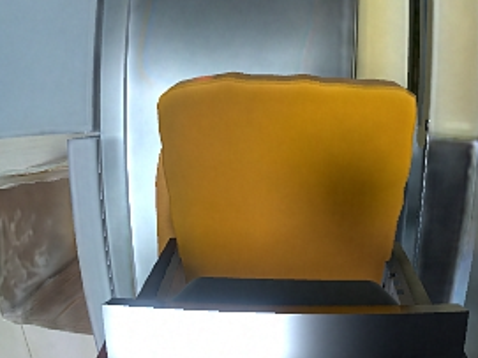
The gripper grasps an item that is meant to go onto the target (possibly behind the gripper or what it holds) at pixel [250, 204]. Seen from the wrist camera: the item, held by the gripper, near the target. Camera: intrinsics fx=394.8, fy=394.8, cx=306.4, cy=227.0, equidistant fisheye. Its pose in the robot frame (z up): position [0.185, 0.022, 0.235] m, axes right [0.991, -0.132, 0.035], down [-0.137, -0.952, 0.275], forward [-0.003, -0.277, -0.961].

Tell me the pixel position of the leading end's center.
(284, 203)

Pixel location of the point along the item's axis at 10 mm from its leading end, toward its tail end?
(283, 218)

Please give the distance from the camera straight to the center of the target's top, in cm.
14.7 cm

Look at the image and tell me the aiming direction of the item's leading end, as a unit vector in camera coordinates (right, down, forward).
[-0.04, -0.51, 0.86]

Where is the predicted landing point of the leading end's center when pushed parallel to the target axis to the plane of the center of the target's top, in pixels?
(285, 191)

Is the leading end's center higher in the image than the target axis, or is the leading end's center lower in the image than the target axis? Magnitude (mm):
5 mm higher

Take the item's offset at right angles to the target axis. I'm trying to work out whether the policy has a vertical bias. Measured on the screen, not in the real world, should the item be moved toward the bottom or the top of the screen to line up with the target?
Bottom

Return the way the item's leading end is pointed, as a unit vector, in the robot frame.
[0.03, 0.25, -0.97]

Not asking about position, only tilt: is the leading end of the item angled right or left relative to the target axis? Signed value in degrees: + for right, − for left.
0

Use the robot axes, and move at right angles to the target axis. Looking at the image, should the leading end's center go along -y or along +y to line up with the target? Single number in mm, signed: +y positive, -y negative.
-3

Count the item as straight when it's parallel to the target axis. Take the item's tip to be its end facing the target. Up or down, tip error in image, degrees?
Up 15°

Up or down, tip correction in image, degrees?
Down 15°

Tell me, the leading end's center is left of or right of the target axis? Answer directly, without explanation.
Right

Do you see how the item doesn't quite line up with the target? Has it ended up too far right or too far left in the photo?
It's ended up too far right.

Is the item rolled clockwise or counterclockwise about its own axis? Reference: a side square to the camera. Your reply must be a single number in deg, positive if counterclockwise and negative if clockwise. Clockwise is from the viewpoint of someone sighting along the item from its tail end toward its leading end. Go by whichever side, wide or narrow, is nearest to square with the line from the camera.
0
